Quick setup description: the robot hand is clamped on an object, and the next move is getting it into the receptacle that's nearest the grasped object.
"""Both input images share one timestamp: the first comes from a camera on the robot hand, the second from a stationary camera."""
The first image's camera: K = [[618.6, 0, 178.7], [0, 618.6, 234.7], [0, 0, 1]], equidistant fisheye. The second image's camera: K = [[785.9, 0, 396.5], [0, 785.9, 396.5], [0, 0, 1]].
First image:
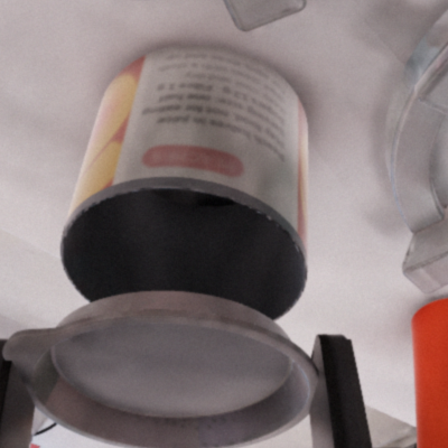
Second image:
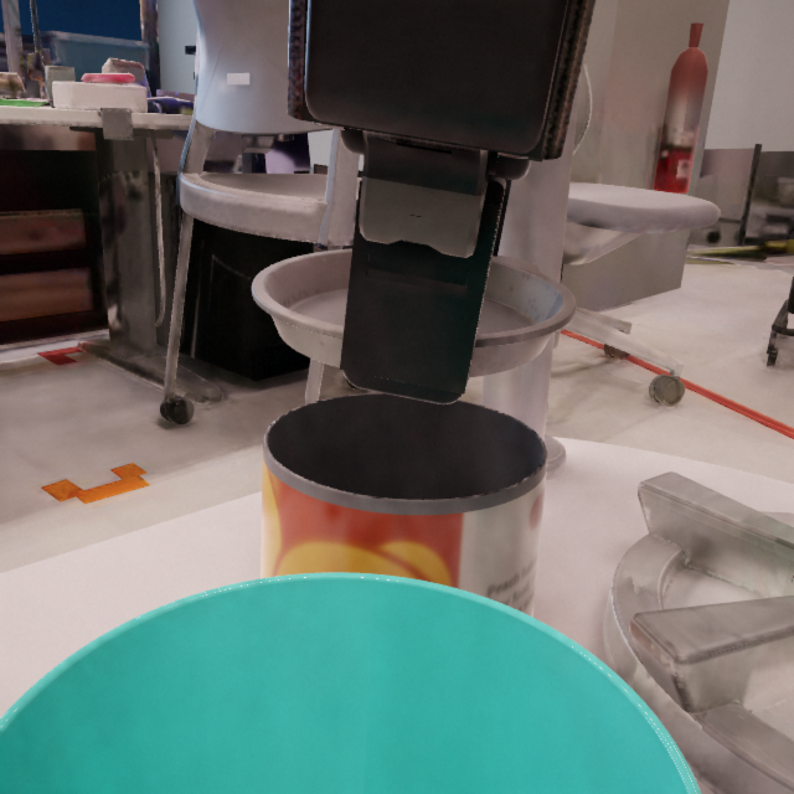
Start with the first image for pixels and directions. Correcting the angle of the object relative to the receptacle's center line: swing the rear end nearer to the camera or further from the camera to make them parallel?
Further

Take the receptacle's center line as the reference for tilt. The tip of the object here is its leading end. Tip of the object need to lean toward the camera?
Yes

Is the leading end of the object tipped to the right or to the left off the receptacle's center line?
Left

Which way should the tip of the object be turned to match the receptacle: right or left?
Right

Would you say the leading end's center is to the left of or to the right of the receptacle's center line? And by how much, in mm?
0.5 mm right
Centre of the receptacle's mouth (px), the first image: [181, 274]
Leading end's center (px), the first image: [171, 363]
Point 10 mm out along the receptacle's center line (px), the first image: [177, 307]
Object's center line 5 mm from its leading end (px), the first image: [170, 382]
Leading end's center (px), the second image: [411, 328]
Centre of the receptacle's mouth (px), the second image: [405, 438]
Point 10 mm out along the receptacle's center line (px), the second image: [407, 395]
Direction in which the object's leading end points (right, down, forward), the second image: [-0.05, 0.91, 0.41]
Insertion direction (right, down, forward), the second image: [-0.05, 0.94, 0.33]
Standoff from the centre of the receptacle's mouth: 25.2 mm
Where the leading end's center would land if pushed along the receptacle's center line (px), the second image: [405, 439]
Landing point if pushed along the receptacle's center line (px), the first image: [184, 274]
